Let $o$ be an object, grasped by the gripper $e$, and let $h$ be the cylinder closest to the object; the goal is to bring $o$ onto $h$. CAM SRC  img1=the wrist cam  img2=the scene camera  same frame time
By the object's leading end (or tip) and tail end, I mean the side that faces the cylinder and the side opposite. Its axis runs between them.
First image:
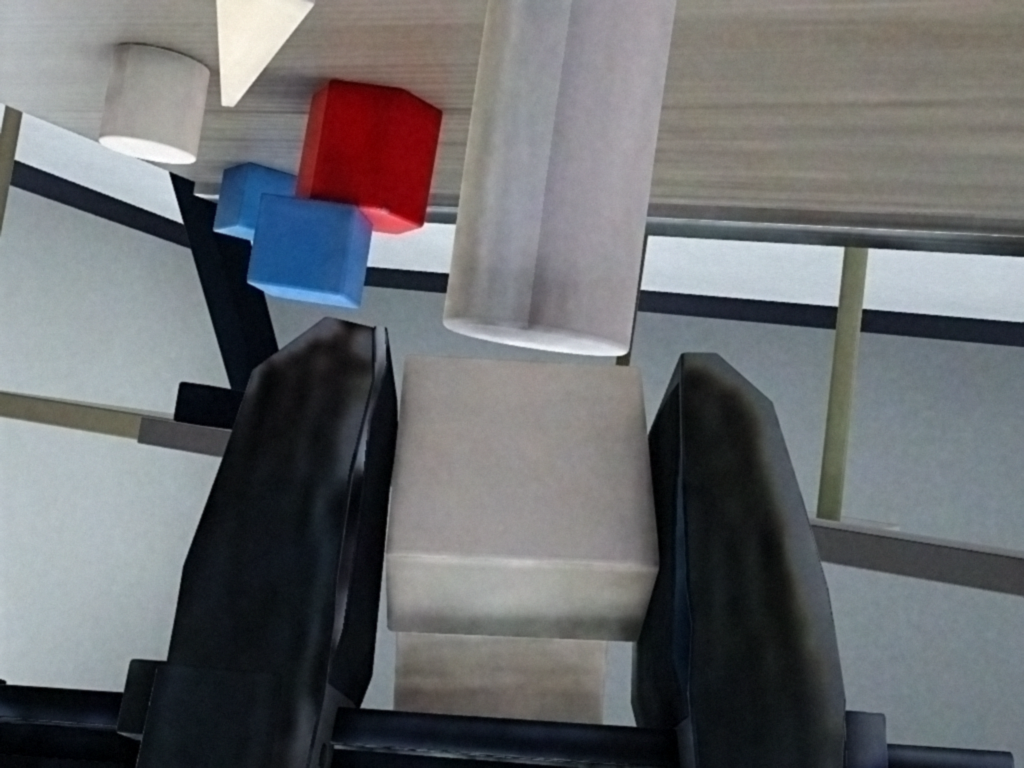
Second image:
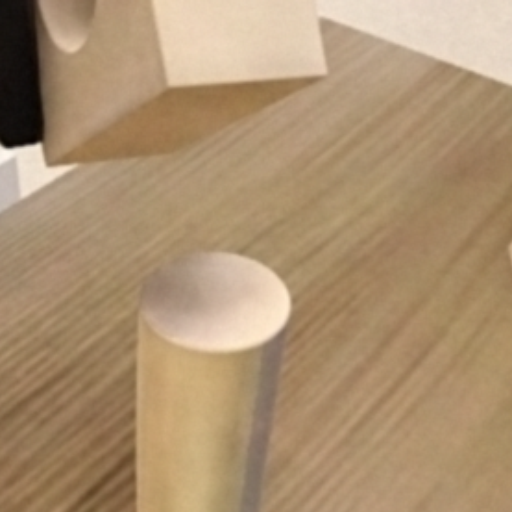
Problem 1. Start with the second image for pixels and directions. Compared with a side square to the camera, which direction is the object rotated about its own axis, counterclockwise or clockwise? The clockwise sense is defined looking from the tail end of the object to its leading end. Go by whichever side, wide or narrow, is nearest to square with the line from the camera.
Counterclockwise
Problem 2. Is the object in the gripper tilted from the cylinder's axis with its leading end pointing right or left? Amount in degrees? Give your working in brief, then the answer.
Leading end at (171,127)
20 mm back along its center line: (148,12)
If it were straight, that would be at (173,17)
The difference has a component of 28.3 px left
At about 5.85 px/mm, that's 28.3 / 5.85 = 4.8 mm
Its tail end leans asin(4.8 / 20) = 14° that way, so its leading end points right
Answer: 14° right
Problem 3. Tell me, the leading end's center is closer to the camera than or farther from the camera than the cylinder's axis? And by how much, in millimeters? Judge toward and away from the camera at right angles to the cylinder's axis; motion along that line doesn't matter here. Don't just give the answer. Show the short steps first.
The second image: leading end at (171,127), cylinder at (216,296)
The first image: leading end at (506,512), cylinder at (534,342)
Let g be the gap along the axis, d the offset away from the second image's camera, and s the offset to the right in the second image
s ≈ -9.7 mm
In the second image it looks 29.6 mm out along the axis: 0.78 g + 0.62 d + 0.02 s = 29.6
In the first image it looks 24.3 mm out along the axis: 0.99 g - 0.09 d + 0.05 s = 24.3
Solving: g = 26.4 mm, d = 14.9 mm
Answer: 14.9 mm farther
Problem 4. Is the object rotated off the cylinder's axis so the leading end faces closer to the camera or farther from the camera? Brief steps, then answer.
If it were straight, the object would be seen about 61° from end-on
It's seen about 99° from end-on
Its tail end leans 99 - 61 = 38° farther from the camera, so its leading end points closer to the camera
Answer: Closer
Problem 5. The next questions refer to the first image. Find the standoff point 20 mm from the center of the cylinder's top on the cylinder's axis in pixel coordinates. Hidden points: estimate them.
(515,467)
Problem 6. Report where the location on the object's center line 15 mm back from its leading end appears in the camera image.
(505,604)
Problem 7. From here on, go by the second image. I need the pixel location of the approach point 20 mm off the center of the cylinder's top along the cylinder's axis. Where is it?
(222,207)
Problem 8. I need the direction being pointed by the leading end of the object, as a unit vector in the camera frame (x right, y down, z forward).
[0.18, 0.97, 0.17]
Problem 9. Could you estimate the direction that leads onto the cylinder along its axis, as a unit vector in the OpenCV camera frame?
[-0.11, 0.67, 0.73]
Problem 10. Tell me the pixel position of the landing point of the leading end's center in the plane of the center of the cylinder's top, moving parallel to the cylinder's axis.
(168,246)
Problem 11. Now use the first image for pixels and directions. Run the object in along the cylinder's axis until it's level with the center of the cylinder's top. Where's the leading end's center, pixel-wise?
(534,329)
